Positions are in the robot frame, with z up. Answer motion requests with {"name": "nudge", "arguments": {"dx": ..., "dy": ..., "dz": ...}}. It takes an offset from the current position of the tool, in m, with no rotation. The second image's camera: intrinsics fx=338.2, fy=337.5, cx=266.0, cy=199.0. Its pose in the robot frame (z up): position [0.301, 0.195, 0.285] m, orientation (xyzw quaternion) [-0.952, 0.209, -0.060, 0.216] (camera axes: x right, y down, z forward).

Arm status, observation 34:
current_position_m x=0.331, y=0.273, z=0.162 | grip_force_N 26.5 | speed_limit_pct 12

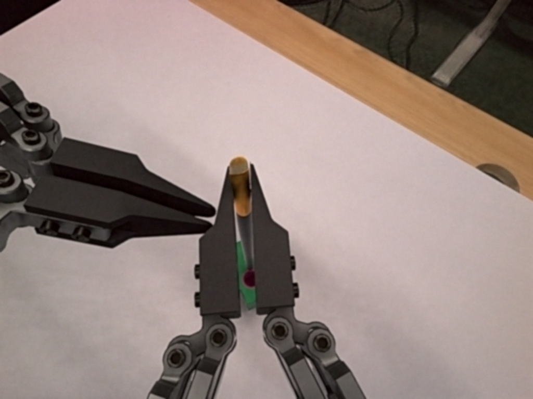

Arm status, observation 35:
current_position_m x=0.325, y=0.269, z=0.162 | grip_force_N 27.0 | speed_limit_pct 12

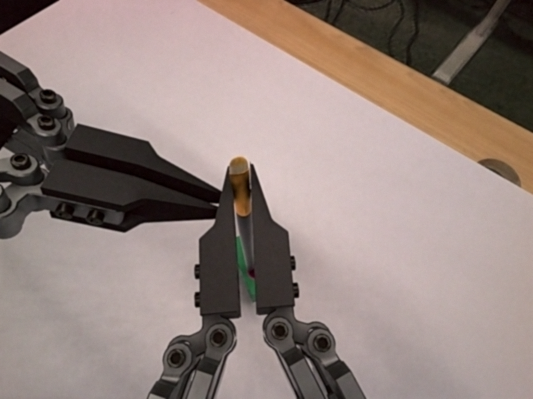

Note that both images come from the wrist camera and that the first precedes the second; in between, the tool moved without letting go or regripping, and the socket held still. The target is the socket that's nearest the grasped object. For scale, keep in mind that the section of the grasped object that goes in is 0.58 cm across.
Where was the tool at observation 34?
x=0.331, y=0.273, z=0.162

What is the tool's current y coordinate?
0.269 m
